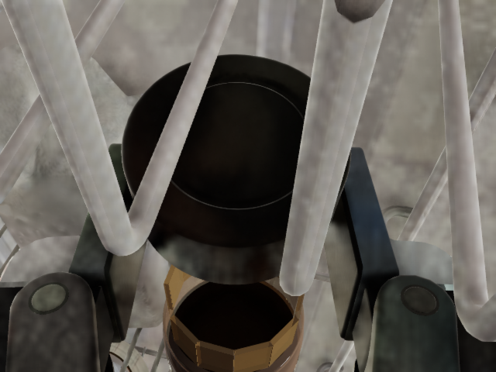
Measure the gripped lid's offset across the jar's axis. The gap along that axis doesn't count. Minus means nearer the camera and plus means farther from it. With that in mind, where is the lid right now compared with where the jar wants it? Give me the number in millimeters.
+4.7 mm
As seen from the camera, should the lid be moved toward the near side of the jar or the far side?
near
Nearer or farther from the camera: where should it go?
nearer
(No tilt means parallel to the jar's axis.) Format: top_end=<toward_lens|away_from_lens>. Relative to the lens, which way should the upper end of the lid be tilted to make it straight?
top_end=away_from_lens
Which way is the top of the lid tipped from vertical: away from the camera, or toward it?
toward
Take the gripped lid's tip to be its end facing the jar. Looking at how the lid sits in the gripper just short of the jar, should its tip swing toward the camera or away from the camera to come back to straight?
Its tip should swing 8° toward the camera.
